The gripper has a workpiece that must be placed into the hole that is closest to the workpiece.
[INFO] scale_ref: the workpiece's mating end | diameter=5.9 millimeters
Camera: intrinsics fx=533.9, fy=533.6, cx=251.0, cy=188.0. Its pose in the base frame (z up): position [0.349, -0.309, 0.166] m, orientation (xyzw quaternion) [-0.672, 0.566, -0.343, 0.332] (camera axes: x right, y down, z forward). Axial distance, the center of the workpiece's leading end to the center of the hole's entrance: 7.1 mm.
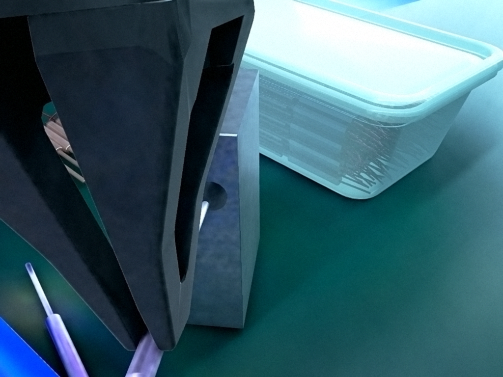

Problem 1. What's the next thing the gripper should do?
It's lined up and straight, so guide it straight in.
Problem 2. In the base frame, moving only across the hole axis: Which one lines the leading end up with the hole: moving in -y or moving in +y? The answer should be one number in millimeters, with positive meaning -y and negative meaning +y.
0.3
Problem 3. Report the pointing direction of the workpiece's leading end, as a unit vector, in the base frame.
[1.00, 0.00, -0.03]
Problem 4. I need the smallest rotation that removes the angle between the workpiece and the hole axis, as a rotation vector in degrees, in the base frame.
[0, -2, 0]
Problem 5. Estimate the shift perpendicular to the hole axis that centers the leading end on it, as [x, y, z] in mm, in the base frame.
[0.0, -0.3, -1.7]
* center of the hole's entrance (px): (210, 196)
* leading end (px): (205, 203)
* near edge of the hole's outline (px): (215, 182)
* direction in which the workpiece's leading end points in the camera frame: [0.12, -0.51, 0.85]
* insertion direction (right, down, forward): [0.12, -0.53, 0.84]
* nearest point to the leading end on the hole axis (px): (206, 207)
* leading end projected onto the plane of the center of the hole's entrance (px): (209, 191)
